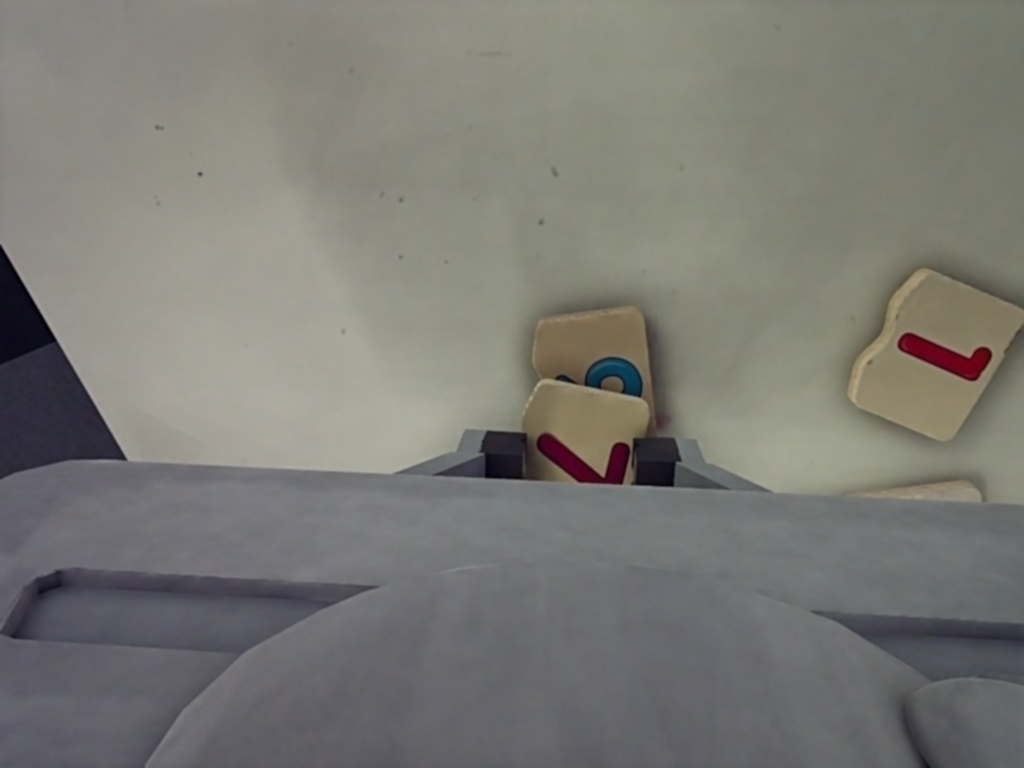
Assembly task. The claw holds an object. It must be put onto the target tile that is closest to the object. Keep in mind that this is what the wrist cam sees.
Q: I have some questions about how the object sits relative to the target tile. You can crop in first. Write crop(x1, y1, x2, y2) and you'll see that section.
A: crop(370, 150, 840, 620)
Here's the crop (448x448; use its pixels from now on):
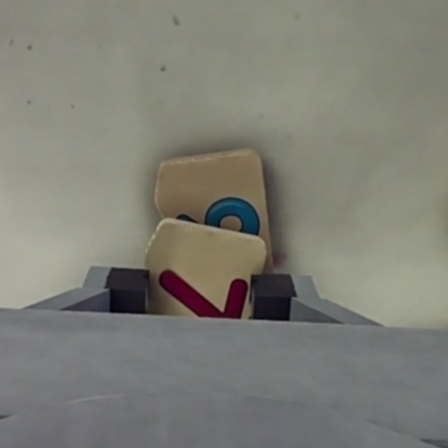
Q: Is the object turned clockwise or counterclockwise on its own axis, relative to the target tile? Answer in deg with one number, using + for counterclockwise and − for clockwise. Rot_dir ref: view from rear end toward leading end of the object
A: -20
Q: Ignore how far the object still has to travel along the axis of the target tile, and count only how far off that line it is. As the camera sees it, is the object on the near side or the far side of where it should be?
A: the far side
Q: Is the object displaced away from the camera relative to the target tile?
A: Yes
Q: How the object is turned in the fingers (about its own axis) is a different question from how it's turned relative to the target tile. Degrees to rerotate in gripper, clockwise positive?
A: -10°
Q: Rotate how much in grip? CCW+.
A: +10°
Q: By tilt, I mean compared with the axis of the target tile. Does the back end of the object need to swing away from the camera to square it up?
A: Yes
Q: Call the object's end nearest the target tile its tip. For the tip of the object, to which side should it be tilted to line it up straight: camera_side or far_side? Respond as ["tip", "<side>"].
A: ["tip", "camera_side"]
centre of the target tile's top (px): (213, 225)
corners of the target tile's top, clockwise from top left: (149, 165), (260, 150), (275, 282), (169, 294)
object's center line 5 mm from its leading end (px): (194, 301)
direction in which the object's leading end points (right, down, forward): [0.08, -0.20, 0.98]
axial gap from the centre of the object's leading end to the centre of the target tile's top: 14.9 mm
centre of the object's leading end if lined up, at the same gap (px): (213, 244)
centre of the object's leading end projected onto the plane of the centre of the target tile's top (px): (196, 272)
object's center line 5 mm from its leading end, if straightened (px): (194, 303)
